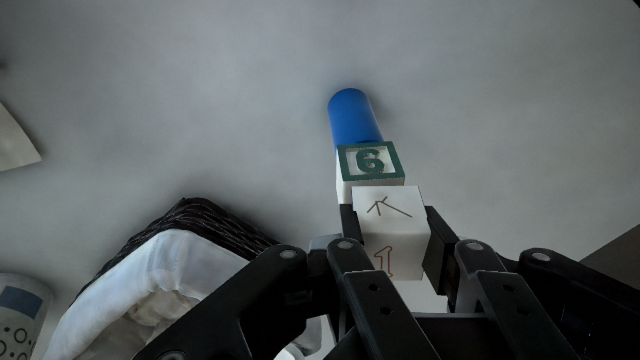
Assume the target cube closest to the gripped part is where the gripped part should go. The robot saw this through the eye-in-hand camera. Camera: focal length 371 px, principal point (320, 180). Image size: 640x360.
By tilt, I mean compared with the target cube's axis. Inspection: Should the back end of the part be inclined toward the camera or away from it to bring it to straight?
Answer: The back end should be inclined 4° away from the camera.
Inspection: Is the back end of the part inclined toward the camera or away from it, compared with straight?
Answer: The back end is inclined 4° toward the camera.
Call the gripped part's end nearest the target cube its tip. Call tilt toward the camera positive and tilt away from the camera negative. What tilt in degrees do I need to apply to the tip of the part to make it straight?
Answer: +4°
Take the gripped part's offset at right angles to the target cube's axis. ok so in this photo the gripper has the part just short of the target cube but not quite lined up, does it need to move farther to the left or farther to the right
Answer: farther to the left
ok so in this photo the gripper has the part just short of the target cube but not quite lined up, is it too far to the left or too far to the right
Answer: too far to the right
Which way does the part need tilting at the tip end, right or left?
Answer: Left
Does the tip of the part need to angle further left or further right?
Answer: Further left
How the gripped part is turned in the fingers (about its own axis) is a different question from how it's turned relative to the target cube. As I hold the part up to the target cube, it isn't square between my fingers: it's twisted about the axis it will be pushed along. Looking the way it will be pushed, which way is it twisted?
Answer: Counterclockwise
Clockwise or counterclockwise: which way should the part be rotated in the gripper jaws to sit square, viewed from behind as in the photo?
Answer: Clockwise
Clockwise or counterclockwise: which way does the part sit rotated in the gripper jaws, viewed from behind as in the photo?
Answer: Counterclockwise
